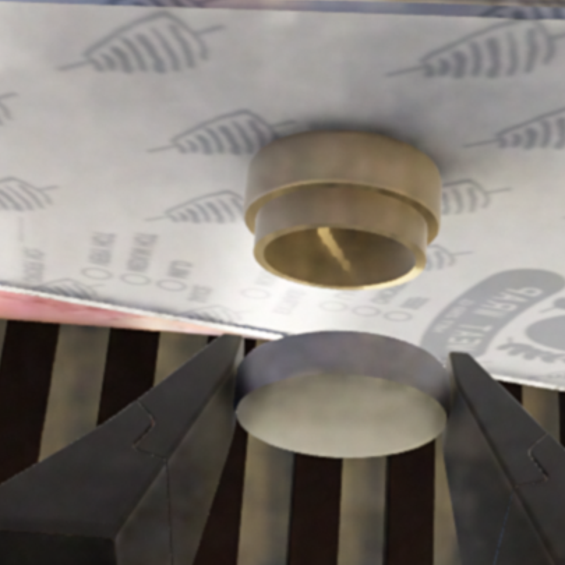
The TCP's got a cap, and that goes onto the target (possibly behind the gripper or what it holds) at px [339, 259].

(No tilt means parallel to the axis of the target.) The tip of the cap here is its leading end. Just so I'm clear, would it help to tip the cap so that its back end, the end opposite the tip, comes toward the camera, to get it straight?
No
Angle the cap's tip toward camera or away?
toward
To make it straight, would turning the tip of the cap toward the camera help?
Yes
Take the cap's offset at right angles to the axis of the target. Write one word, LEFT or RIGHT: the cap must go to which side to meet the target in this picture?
LEFT
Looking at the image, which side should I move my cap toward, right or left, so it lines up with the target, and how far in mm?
Left, 1.9 mm
